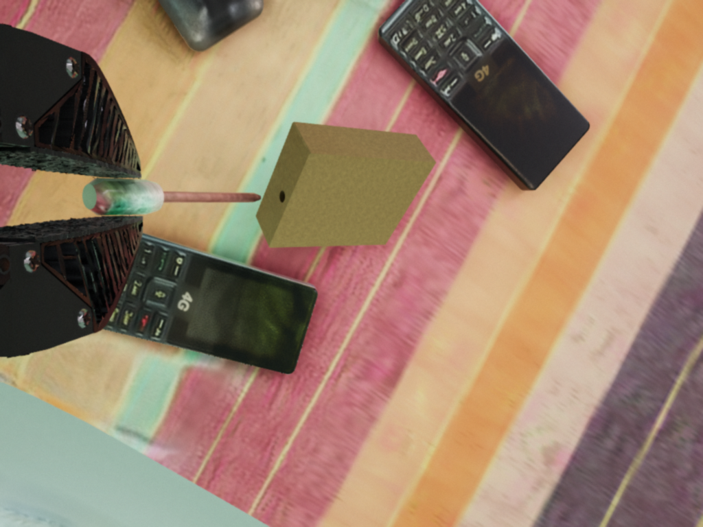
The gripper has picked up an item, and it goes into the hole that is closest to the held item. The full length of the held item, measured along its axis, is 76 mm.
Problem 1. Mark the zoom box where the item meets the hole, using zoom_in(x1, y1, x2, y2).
zoom_in(160, 140, 290, 270)
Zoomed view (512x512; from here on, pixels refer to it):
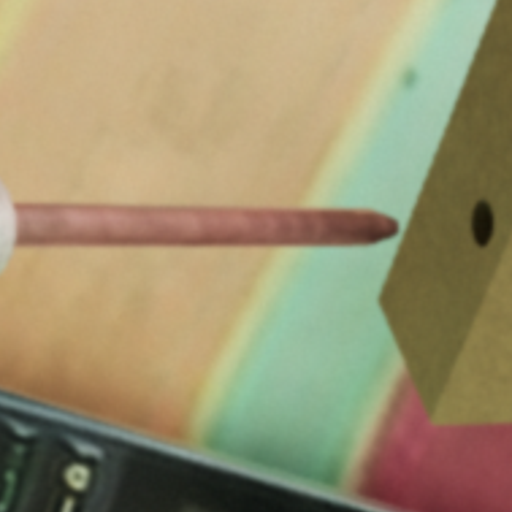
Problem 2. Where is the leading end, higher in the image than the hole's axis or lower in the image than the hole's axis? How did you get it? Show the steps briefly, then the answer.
Leading end at (392, 227), hole at (482, 223)
Gap along the axis ≈ 6.6 mm
Pushed straight in, it lands at (449, 228)
Its miss has a component of 6.3 px toward the bottom of the picture
Scale that way ≈ 9.49 px/mm
Offset = 6.3 / 9.49 = 0.7 mm
Answer: Lower
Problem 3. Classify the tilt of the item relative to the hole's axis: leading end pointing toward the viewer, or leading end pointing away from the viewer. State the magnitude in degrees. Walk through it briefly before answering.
If it were straight, the item would be seen about 65° from end-on
It's seen about 44° from end-on
Its back end leans 65 - 44 = 21° toward the viewer, so its leading end points away from the viewer
Answer: 21° away
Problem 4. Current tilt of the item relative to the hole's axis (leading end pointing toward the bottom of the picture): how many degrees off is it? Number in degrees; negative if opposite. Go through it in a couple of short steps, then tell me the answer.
Leading end at (392, 227)
30 mm back along its center line: (171, 226)
If it were straight, that would be at (113, 220)
The difference has a component of 4.2 px toward the bottom of the picture
At about 10.36 px/mm, that's 4.2 / 10.36 = 0.4 mm
Its back end leans asin(0.4 / 30) = 1° that way, so its leading end points toward the top of the picture
Answer: -1
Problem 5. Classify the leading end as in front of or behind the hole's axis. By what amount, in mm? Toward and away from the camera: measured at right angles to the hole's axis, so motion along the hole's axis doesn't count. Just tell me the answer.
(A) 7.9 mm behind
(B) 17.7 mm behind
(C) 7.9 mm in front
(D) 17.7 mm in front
A
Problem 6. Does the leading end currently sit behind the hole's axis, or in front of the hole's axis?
Behind
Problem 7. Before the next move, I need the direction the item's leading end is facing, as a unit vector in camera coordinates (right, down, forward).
[0.58, -0.09, 0.81]
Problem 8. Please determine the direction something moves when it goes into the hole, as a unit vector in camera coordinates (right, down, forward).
[0.83, -0.04, 0.55]
